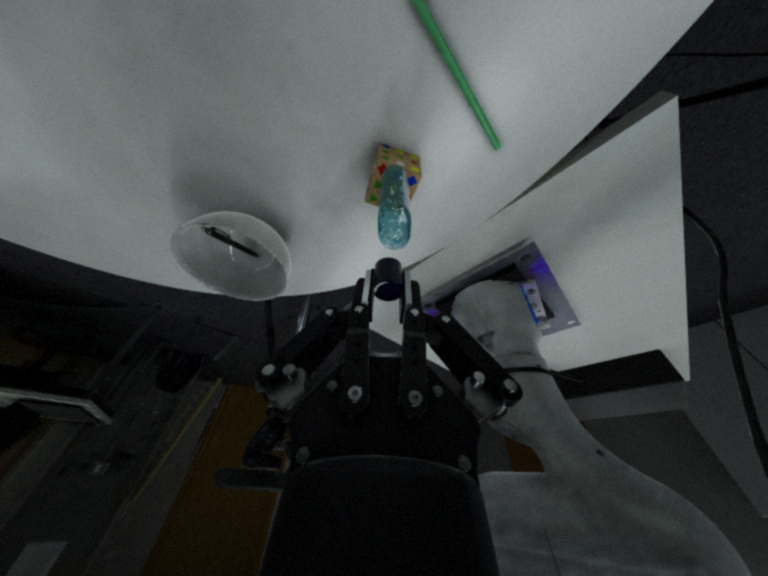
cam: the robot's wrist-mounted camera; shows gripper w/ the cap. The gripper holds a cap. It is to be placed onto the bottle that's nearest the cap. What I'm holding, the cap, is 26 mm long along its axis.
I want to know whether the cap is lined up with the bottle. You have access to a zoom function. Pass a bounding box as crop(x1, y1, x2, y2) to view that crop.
crop(320, 180, 450, 310)
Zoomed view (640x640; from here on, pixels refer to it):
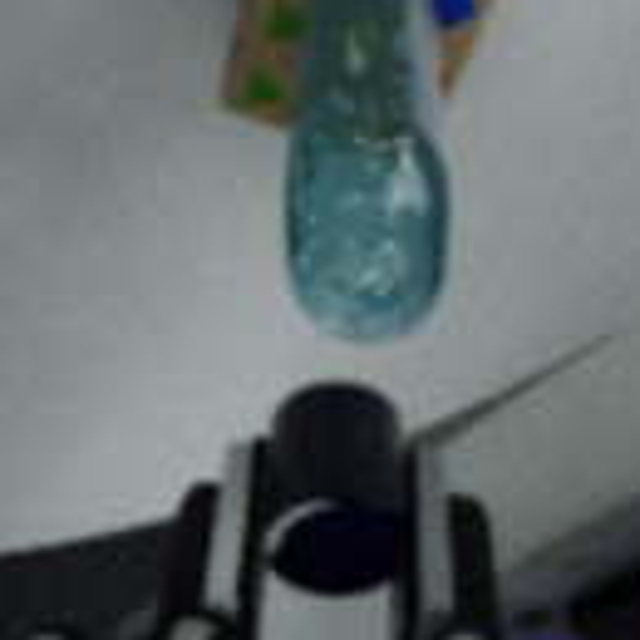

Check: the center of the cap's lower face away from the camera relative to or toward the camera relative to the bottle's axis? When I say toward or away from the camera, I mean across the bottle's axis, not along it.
away

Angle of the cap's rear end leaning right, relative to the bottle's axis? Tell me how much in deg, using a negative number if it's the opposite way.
1

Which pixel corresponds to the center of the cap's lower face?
x=336, y=432

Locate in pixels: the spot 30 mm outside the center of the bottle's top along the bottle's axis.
x=362, y=359

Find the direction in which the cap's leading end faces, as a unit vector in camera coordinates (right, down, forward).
[0.01, -0.74, 0.68]

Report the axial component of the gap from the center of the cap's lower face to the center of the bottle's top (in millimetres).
39.3 mm

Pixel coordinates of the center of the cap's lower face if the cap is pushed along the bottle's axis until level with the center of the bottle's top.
x=340, y=286

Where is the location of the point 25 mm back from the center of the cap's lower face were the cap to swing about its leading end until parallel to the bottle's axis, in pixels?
x=333, y=546

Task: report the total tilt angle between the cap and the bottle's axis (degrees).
2°
